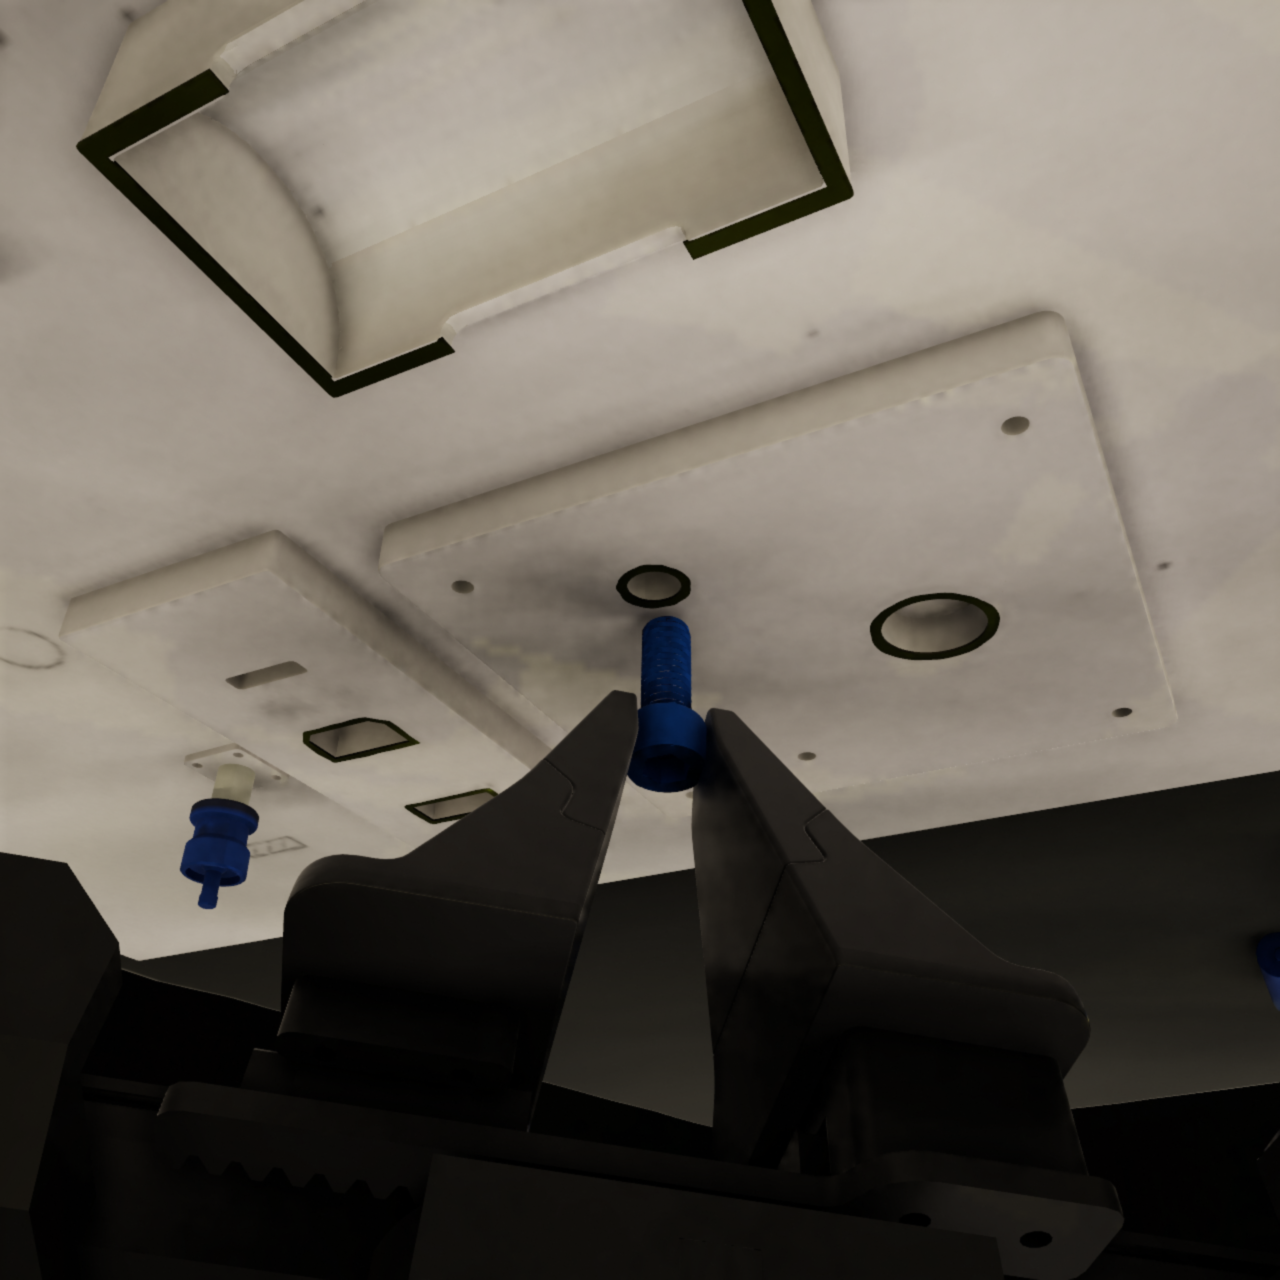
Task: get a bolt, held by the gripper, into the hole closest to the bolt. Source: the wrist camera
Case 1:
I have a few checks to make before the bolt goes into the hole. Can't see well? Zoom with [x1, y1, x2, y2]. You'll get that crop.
[500, 430, 860, 790]
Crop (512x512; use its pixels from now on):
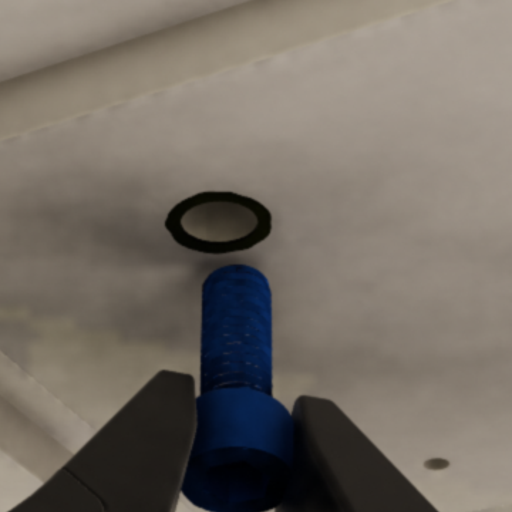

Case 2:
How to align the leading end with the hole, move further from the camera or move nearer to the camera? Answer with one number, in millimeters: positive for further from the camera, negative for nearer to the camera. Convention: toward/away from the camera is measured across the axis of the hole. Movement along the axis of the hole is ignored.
-8

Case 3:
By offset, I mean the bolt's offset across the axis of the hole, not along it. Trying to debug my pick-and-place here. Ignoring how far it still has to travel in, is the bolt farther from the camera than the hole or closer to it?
Farther

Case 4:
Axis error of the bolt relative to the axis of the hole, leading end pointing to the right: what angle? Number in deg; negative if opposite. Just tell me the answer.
0

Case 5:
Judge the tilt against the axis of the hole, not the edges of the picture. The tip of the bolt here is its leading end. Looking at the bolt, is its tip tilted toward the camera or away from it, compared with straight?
away

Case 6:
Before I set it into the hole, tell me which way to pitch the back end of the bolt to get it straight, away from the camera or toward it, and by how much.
Away from the camera by 11°

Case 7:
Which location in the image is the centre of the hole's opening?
(219, 223)

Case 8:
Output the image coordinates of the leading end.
(236, 288)

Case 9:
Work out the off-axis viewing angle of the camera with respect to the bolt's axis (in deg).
47

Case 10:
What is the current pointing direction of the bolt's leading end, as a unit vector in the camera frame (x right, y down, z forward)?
[0.02, -0.73, 0.68]

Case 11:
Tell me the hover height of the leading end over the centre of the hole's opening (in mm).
4

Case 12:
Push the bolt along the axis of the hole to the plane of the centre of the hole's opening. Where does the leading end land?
(236, 263)

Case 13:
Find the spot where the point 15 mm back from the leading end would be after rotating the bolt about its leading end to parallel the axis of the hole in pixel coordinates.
(235, 399)
